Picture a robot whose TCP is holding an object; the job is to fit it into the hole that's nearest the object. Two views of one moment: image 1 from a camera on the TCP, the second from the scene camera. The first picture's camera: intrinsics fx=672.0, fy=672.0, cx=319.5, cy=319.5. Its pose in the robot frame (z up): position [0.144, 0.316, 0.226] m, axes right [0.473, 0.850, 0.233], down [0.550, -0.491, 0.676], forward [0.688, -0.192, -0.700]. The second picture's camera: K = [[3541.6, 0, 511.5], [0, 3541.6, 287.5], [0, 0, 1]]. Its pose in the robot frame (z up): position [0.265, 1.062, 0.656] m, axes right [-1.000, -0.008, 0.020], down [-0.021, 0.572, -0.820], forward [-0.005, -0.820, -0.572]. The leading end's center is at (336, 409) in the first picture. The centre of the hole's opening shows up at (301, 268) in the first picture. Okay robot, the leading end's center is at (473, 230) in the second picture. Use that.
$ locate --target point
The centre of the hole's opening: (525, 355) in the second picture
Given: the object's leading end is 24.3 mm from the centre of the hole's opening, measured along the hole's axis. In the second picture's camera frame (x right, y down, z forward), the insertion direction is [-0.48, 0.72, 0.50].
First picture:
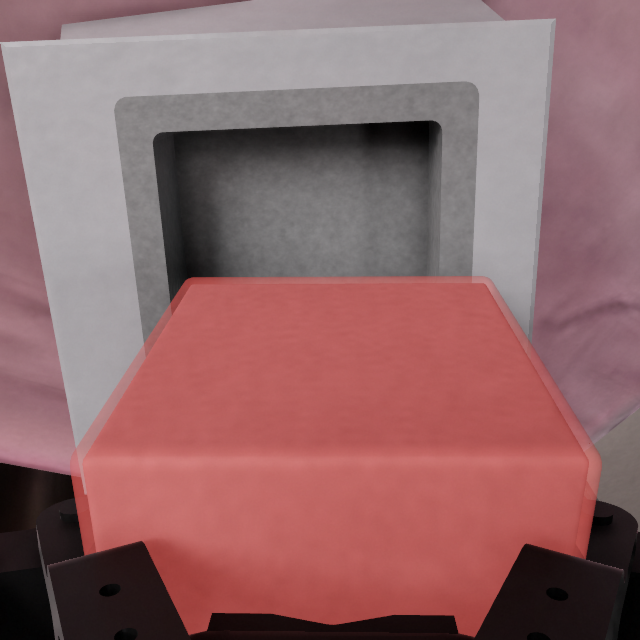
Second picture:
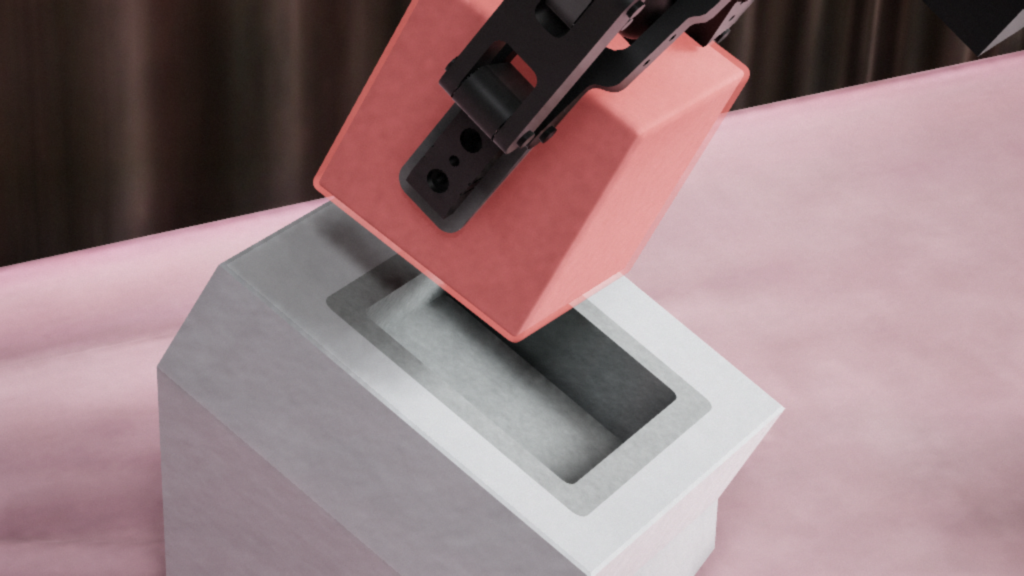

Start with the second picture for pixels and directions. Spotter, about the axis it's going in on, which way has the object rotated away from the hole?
Clockwise

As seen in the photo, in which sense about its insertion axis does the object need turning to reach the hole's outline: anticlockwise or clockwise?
anticlockwise

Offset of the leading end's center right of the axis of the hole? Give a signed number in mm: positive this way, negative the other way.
-30

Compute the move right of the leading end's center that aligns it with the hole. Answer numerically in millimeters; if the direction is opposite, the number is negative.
30

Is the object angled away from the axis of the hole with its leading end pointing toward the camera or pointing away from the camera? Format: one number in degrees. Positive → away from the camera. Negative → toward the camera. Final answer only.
-1

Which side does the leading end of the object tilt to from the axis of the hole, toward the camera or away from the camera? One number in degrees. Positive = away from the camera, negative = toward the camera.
-1

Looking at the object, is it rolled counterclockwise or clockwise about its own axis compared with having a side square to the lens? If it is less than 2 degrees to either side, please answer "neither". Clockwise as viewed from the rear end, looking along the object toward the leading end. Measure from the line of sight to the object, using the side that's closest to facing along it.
clockwise
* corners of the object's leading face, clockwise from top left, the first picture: (181, 274), (493, 274), (468, 525), (205, 522)
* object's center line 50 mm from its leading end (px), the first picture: (335, 555)
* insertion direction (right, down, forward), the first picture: [0.01, -0.34, 0.94]
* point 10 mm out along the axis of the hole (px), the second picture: (543, 328)
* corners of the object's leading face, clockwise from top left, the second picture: (307, 184), (434, 122), (631, 274), (514, 347)
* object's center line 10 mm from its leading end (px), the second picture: (489, 202)
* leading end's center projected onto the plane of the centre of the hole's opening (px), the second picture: (430, 295)
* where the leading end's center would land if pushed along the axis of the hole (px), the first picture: (335, 368)
